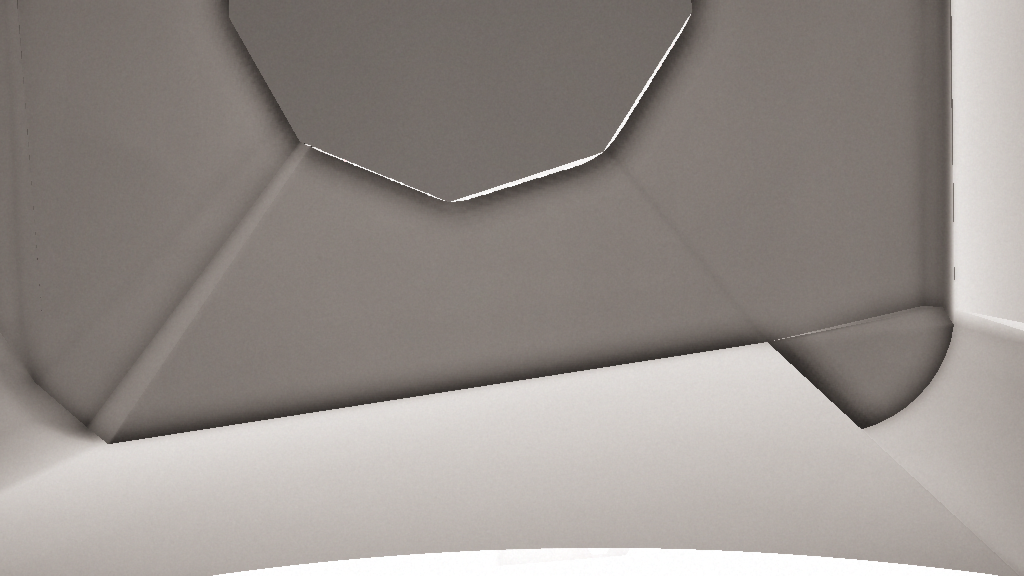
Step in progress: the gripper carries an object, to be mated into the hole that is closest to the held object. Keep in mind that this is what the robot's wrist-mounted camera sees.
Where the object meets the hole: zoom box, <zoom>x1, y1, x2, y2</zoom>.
<zoom>300, 206, 670, 576</zoom>
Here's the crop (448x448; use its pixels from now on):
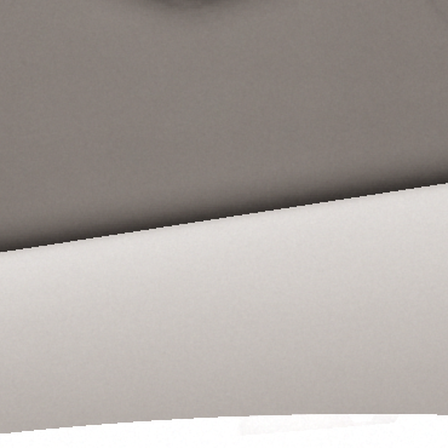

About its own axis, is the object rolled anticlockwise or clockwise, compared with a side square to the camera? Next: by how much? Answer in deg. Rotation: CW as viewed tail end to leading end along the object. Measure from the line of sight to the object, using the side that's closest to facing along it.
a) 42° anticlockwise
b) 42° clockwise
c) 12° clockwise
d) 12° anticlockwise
d

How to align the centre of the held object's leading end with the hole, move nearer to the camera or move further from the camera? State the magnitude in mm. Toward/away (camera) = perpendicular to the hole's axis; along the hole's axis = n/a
further, 5.3 mm

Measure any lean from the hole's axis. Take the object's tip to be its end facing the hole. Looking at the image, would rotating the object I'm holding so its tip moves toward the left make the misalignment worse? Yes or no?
Yes

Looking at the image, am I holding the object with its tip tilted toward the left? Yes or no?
Yes

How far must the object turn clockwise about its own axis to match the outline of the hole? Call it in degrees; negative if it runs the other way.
16

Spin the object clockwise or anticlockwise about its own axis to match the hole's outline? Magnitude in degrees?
clockwise, 16°

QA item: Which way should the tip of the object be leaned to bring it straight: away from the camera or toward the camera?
The tip should be leaned 10° away from the camera.

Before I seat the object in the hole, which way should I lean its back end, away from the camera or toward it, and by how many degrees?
Toward the camera, by 10 degrees.

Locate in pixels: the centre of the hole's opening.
(309, 401)

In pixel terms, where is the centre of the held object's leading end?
(285, 426)

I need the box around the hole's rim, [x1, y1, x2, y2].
[218, 365, 399, 437]

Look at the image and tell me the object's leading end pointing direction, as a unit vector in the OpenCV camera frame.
[0.03, 0.96, 0.27]

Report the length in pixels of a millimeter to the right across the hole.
11.4

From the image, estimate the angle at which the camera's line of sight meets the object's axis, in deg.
61°

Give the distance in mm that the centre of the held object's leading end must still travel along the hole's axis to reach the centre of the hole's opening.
2.0 mm

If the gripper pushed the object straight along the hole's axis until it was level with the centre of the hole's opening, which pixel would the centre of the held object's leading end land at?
(288, 445)

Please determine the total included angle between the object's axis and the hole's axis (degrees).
12°
